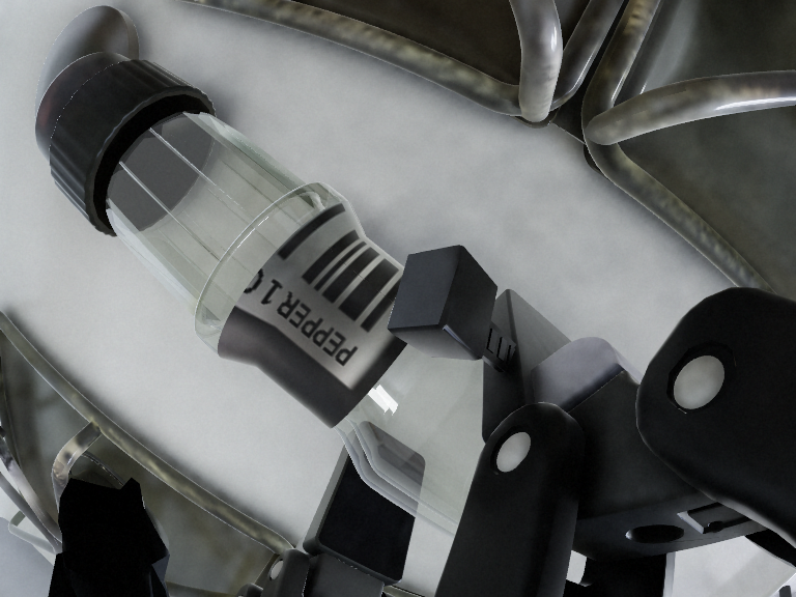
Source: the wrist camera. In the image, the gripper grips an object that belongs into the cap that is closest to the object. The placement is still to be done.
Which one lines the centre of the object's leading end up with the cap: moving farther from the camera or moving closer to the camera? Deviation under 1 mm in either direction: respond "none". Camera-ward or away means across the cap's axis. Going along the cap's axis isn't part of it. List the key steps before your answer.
Leading end at x=166, y=175, cap at x=156, y=166
Gap along the axis ≈ 4.7 mm
Pushed straight in, it lands at x=155, y=166
Its miss has a component of 0.7 px closer to the camera
Scale that way ≈ 2.28 px/mm
Offset = 0.7 / 2.28 = 0.3 mm
Final answer: none
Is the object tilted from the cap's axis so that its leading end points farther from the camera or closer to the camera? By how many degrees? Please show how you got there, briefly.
Leading end at x=166, y=175
50 mm back along its center line: x=315, y=306
If it were straight, that would be at x=323, y=296
The difference has a component of 0.3 px closer to the camera
At about 0.59 px/mm, that's 0.3 / 0.59 = 0.5 mm
Its tail end leans asin(0.5 / 50) = 1° that way, so its leading end points farther from the camera
Final answer: 1° farther
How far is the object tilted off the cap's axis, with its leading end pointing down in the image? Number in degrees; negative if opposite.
-3
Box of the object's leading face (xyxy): [104, 109, 221, 236]
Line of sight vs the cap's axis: 52°
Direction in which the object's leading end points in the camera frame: [-0.78, -0.63, -0.02]
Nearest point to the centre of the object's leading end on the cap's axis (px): x=167, y=175
